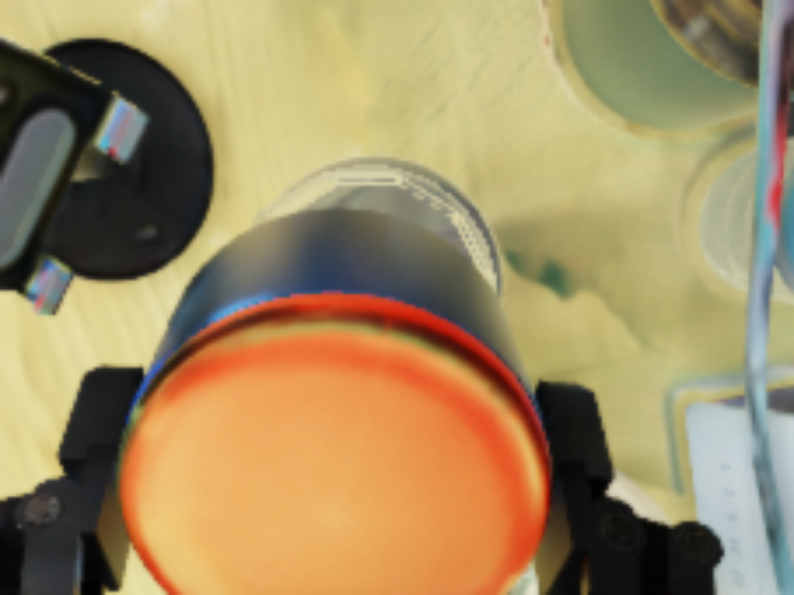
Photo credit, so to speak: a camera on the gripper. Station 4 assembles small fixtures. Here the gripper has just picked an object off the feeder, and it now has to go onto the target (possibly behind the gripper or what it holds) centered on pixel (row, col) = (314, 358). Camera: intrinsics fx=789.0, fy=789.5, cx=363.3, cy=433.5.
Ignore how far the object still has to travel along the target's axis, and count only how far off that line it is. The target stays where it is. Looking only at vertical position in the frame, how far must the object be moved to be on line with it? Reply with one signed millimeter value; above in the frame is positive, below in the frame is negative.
+9.1 mm
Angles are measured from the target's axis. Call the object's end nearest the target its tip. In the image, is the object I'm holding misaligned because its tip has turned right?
No
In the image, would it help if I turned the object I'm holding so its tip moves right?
Yes
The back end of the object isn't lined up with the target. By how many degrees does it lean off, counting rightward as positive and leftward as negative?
+5°
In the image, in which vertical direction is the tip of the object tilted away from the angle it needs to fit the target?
Up
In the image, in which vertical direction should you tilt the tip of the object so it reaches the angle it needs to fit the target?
Down
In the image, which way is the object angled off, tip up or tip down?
Tip up
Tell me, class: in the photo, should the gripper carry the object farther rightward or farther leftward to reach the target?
It should carry it farther rightward.
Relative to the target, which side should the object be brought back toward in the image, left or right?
Right
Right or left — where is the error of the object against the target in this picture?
Left
